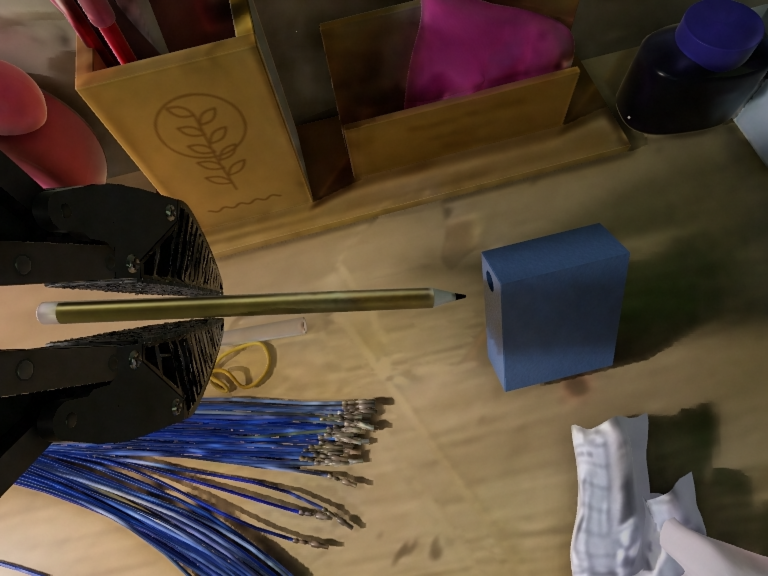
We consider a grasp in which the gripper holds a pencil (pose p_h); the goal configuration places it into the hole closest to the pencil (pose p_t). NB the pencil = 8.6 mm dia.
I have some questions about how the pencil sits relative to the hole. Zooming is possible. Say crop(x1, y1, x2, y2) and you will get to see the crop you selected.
crop(380, 220, 510, 350)
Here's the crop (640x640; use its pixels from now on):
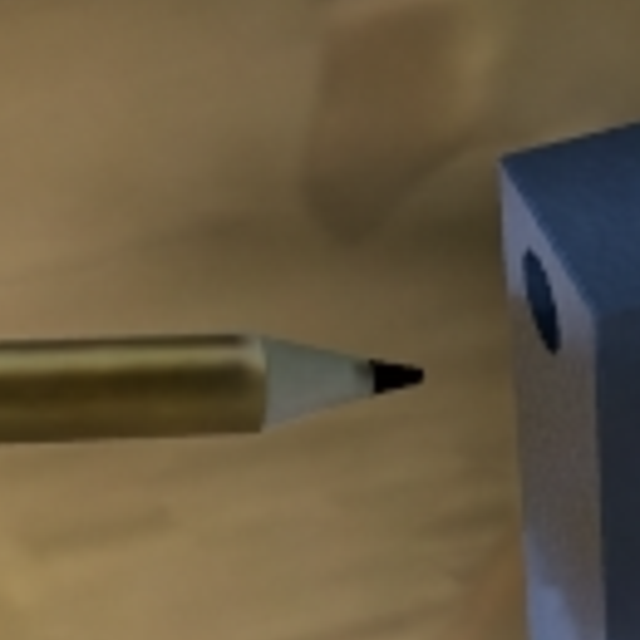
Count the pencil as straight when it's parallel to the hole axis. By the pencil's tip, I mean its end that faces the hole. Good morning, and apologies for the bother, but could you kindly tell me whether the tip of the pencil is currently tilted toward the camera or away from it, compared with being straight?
Away
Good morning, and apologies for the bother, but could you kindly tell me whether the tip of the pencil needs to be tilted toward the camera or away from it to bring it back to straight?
Toward
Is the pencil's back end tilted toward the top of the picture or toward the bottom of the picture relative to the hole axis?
Up
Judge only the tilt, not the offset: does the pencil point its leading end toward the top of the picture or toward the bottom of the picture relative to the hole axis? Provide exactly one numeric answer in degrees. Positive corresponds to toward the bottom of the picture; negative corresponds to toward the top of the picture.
11
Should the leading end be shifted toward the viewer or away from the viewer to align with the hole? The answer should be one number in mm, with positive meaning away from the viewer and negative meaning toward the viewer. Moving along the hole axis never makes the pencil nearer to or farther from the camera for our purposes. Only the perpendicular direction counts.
4.5
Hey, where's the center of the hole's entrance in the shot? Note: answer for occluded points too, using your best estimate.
(541, 301)
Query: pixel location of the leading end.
(426, 375)
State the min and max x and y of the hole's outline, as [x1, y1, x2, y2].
[523, 248, 559, 354]
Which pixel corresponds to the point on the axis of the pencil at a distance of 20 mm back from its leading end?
(190, 385)
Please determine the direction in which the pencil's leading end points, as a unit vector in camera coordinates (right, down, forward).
[0.99, -0.04, 0.11]
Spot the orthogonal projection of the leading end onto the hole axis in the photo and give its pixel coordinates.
(406, 335)
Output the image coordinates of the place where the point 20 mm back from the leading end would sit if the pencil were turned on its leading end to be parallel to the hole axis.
(194, 432)
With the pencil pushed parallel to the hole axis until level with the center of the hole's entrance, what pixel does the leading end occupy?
(564, 341)
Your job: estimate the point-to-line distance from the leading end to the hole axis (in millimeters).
5.8
